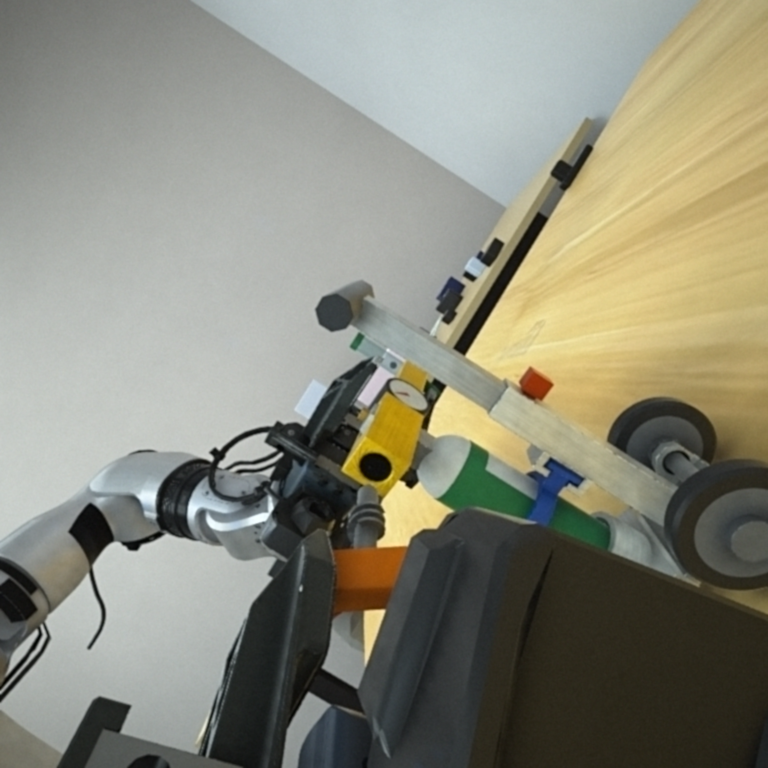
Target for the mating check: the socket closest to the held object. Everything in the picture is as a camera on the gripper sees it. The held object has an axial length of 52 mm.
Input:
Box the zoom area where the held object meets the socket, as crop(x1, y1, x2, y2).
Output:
crop(280, 390, 420, 530)
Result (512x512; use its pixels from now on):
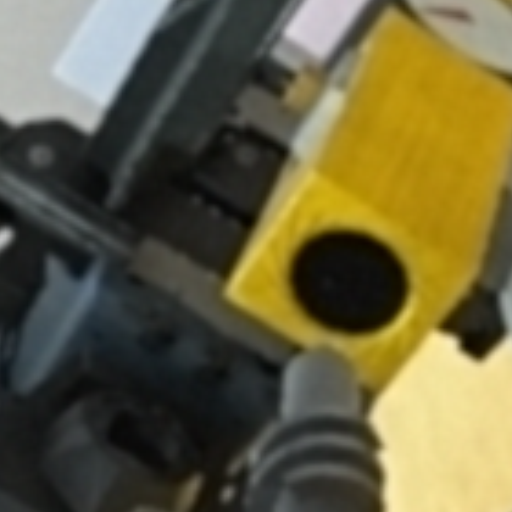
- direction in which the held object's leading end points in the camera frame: [0.00, -0.41, 0.91]
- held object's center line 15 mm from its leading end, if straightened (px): (289, 447)
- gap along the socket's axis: 15.6 mm
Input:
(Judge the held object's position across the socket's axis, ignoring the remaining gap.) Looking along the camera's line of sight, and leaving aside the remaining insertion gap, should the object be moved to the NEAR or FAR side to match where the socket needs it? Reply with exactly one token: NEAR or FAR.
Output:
FAR
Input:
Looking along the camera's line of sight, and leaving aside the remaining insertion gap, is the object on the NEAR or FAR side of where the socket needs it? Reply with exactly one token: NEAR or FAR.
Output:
NEAR
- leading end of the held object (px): (323, 352)
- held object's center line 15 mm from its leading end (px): (319, 449)
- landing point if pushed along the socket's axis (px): (355, 266)
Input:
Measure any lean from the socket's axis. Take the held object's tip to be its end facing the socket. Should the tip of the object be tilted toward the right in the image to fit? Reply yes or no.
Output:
yes
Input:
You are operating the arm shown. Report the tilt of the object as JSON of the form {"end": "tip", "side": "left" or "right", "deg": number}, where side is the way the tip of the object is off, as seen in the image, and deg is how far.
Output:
{"end": "tip", "side": "left", "deg": 10}
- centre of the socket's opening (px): (347, 284)
